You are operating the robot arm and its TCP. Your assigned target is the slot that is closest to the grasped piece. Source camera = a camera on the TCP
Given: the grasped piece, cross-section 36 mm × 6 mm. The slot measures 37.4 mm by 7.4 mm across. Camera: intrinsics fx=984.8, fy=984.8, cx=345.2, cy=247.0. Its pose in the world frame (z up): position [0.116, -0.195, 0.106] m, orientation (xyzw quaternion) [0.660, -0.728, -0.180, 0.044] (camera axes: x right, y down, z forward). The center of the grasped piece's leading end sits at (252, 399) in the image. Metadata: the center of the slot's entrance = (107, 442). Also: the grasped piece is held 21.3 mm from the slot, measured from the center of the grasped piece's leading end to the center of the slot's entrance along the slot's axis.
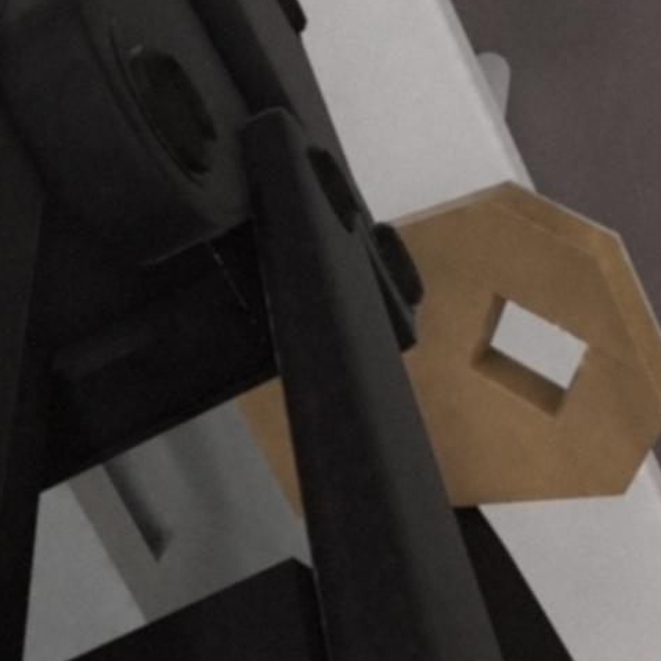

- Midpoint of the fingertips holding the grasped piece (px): (361, 366)
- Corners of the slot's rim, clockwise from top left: (32, 340), (56, 319), (174, 533), (157, 563)
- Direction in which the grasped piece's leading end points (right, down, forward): [-0.71, 0.23, 0.66]
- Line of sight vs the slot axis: 57°
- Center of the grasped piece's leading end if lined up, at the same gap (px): (235, 397)
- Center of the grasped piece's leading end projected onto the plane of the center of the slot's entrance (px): (127, 443)
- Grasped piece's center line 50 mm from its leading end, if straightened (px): (591, 281)
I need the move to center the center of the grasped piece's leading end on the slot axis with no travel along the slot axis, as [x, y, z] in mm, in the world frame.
[2.7, 0.8, 4.3]
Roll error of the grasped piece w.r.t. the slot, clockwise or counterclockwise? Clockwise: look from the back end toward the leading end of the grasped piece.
Clockwise
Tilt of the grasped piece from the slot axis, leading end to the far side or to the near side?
Far side
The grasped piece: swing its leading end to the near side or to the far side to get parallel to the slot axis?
Near side
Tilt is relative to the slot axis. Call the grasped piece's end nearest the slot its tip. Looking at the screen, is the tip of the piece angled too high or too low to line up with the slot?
Too high
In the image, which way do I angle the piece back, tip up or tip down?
Tip down
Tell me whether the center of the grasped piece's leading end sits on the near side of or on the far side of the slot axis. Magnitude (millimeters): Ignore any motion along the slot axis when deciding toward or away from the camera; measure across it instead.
Far side, 5 mm
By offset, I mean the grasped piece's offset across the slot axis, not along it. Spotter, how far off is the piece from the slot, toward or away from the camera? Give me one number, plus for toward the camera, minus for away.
-5 mm
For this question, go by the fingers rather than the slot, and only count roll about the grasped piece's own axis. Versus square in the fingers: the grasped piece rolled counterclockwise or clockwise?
Clockwise
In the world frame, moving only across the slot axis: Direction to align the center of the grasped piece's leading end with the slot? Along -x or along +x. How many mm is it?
+x, 3 mm
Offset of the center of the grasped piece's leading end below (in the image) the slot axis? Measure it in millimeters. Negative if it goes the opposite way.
1
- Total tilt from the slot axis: 25°
